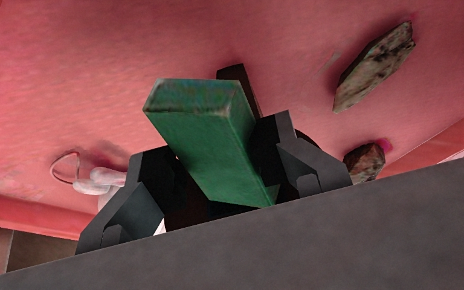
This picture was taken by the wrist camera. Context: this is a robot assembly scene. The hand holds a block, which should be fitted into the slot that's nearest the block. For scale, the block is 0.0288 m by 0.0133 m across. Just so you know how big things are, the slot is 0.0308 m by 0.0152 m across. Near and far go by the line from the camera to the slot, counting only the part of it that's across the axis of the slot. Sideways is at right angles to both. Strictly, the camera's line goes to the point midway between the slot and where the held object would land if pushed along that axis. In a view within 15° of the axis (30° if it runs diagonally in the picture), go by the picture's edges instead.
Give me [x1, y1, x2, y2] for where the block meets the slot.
[150, 70, 340, 260]
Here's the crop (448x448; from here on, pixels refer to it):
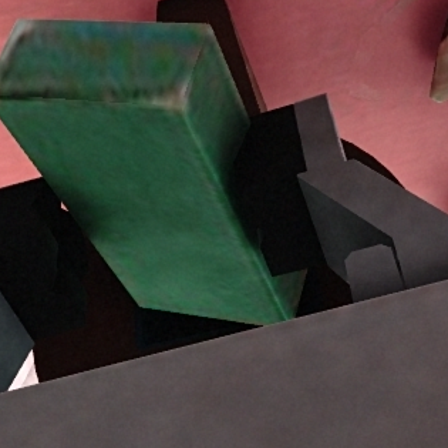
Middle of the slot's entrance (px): [223, 288]
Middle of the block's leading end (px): [223, 285]
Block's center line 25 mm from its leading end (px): [180, 210]
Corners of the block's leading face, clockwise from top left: [160, 243], [310, 262], [292, 332], [138, 308]
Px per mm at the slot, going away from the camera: 4.9
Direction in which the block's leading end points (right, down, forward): [0.29, 0.55, 0.79]
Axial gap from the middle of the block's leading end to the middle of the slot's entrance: 1.1 mm
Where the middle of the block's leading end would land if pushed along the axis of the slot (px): [224, 288]
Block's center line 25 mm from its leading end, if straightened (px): [180, 211]

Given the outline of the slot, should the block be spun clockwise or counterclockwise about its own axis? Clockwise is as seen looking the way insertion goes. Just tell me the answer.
Counterclockwise

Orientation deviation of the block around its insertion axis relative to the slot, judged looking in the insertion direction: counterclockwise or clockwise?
clockwise

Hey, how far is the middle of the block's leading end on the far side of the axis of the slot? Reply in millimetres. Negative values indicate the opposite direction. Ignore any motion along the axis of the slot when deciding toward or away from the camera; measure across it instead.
-0.1

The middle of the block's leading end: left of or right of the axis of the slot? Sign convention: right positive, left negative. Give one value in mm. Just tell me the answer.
0.3

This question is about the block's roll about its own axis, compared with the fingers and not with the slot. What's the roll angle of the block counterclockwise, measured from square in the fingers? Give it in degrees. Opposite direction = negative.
-24
